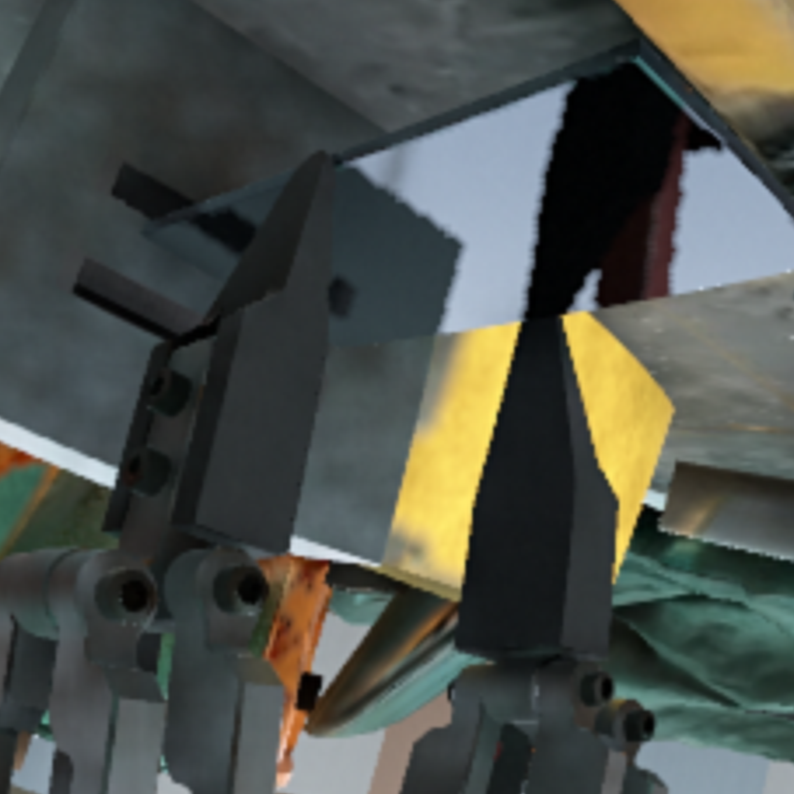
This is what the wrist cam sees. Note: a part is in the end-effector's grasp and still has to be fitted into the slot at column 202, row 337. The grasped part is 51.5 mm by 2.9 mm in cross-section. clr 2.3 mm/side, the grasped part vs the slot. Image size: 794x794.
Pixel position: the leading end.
(246, 290)
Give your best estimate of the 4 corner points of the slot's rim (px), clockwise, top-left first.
(85, 255), (317, 373), (307, 406), (71, 292)
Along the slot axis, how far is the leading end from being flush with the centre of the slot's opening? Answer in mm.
0.5 mm
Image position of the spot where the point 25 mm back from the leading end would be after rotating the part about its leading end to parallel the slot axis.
(323, 271)
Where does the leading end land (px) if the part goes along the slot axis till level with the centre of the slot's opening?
(244, 290)
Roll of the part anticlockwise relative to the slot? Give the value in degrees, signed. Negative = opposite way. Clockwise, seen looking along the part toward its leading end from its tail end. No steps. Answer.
-2
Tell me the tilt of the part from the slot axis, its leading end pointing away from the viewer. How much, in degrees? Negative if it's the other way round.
0
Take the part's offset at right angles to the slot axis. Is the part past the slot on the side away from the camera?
Yes
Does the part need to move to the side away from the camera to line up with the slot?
No
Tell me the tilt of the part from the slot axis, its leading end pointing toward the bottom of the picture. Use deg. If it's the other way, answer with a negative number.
-1
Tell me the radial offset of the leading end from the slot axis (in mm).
14.0
